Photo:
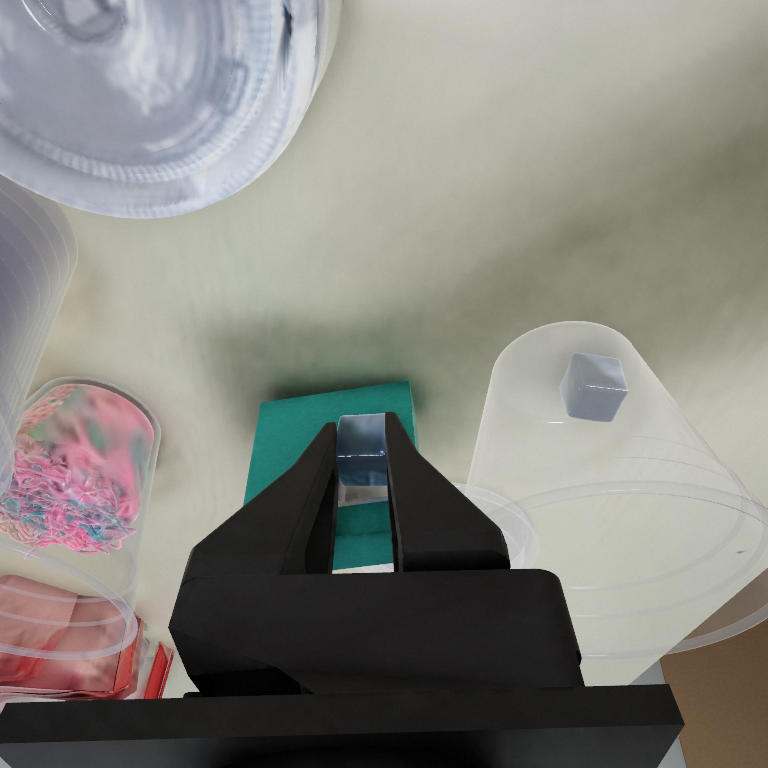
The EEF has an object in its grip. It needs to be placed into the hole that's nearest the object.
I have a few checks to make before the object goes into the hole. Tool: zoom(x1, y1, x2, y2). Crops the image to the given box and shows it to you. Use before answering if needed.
zoom(300, 390, 440, 530)
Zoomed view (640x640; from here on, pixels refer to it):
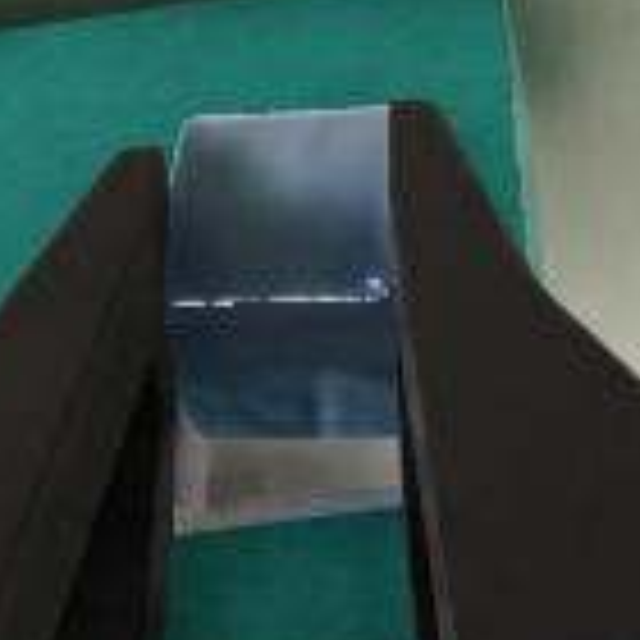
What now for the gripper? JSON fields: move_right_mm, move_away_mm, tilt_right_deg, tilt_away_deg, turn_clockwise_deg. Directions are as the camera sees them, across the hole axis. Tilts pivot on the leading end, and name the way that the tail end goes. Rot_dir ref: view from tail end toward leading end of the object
{"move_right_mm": -2.1, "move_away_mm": 2.0, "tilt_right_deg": 1, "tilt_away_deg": 5, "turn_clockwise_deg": -8}
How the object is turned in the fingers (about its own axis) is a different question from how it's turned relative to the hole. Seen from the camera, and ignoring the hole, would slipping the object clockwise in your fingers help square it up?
No
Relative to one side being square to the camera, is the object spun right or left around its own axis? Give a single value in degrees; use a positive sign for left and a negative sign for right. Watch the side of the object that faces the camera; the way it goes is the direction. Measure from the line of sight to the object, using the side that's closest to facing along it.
+21
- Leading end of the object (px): (325, 344)
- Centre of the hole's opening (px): (308, 383)
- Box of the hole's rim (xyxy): [168, 260, 453, 514]
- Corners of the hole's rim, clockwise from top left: (175, 297), (439, 260), (453, 476), (168, 514)
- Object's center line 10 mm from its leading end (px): (300, 266)
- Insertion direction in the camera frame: [0.17, 0.72, 0.68]
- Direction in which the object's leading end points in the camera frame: [0.16, 0.65, 0.74]
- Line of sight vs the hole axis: 39°
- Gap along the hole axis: 6.2 mm
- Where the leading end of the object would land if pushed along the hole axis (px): (340, 395)
